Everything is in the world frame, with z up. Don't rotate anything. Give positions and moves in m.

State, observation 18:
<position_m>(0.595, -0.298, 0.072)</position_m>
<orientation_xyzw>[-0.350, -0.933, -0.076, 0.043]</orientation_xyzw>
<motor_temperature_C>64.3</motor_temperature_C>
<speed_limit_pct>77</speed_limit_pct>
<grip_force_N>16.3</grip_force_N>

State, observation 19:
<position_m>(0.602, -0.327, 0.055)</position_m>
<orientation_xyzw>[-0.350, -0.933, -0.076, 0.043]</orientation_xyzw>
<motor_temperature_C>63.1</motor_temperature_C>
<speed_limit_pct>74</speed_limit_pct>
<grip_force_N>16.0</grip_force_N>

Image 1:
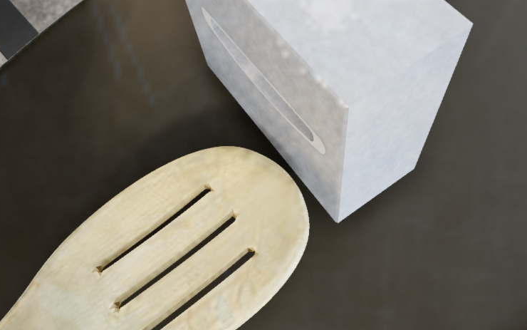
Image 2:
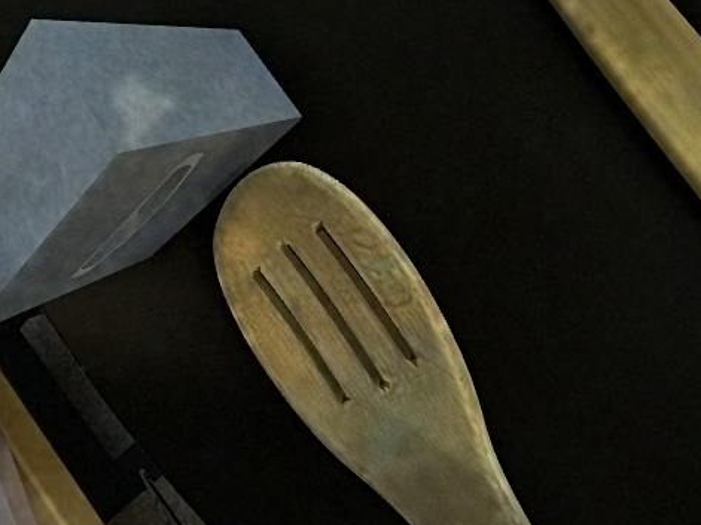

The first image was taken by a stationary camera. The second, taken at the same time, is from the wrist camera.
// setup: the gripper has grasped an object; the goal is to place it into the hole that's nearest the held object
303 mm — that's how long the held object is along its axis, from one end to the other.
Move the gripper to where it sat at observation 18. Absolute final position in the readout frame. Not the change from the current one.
(0.595, -0.298, 0.072)
